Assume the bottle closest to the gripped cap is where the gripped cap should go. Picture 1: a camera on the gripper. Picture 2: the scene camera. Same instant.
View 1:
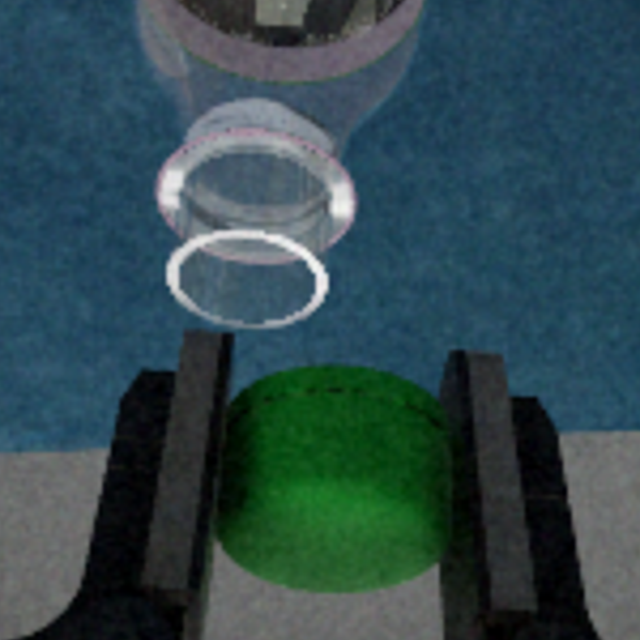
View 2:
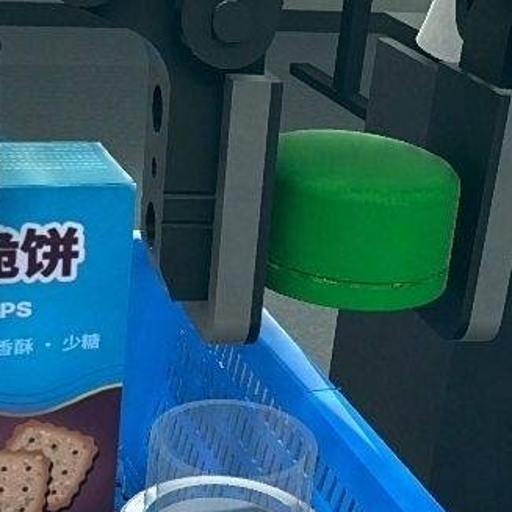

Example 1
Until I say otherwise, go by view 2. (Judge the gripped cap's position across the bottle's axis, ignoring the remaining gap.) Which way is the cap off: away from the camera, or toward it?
away

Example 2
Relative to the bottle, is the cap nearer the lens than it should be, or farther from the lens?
Farther

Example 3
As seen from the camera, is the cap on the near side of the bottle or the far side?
far

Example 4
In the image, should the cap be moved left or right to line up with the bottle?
Left
